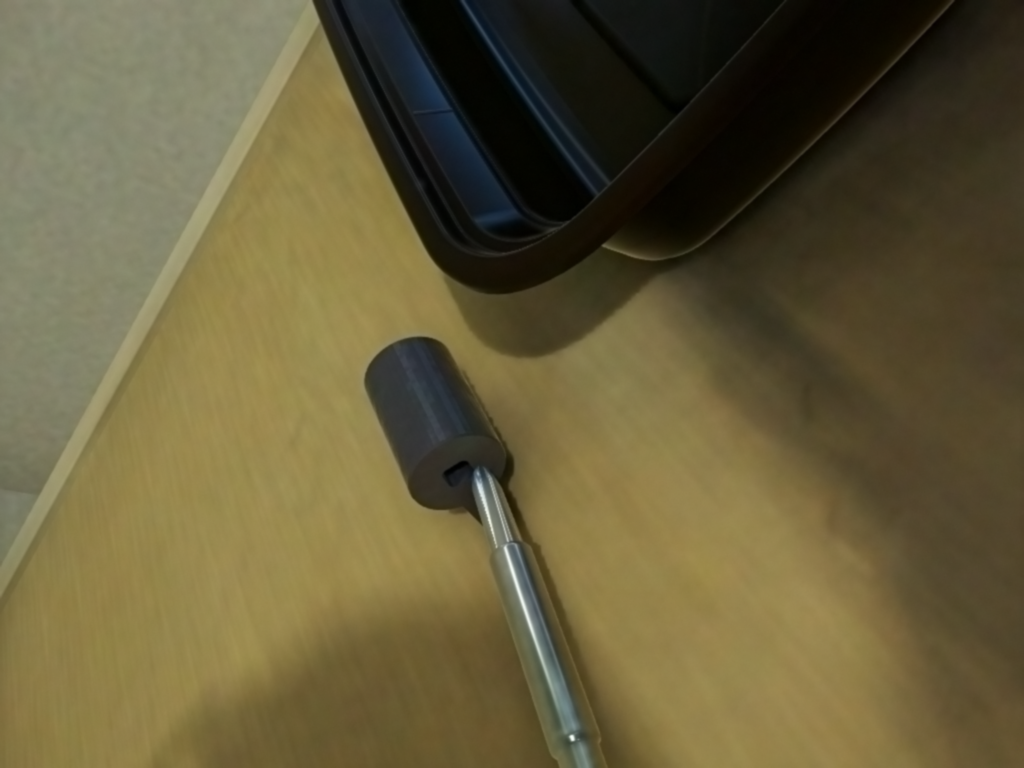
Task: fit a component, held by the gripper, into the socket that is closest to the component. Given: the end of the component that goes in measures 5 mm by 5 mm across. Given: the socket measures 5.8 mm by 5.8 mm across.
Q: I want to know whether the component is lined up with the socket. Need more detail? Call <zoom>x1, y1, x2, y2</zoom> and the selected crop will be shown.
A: <zoom>390, 330, 620, 560</zoom>
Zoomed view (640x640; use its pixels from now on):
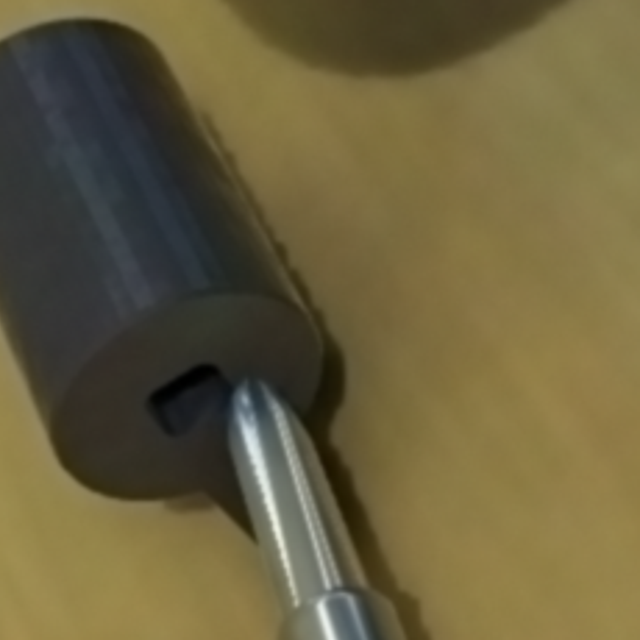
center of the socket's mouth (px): [191, 400]
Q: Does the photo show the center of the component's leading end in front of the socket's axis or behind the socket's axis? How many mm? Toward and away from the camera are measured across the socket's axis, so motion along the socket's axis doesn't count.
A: in front, 2.4 mm
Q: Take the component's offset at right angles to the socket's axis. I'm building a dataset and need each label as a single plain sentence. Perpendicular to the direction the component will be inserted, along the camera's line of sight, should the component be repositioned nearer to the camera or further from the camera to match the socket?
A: It should be repositioned further from the camera.
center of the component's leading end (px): [248, 378]
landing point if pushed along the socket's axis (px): [234, 353]
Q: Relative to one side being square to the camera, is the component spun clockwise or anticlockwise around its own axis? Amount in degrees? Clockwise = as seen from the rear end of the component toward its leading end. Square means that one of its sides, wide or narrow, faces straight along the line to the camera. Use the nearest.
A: anticlockwise, 14 degrees
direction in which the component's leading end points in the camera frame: [-0.27, -0.65, 0.71]
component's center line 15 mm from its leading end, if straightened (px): [331, 539]
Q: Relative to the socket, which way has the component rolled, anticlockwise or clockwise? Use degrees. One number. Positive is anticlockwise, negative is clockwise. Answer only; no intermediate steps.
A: +4
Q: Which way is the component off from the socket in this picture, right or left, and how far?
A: Right, 4.2 mm
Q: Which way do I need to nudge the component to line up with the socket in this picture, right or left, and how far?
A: Left, 4.2 mm
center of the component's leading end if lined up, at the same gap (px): [203, 426]
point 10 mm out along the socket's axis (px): [242, 504]
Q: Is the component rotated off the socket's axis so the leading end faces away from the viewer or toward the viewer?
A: away
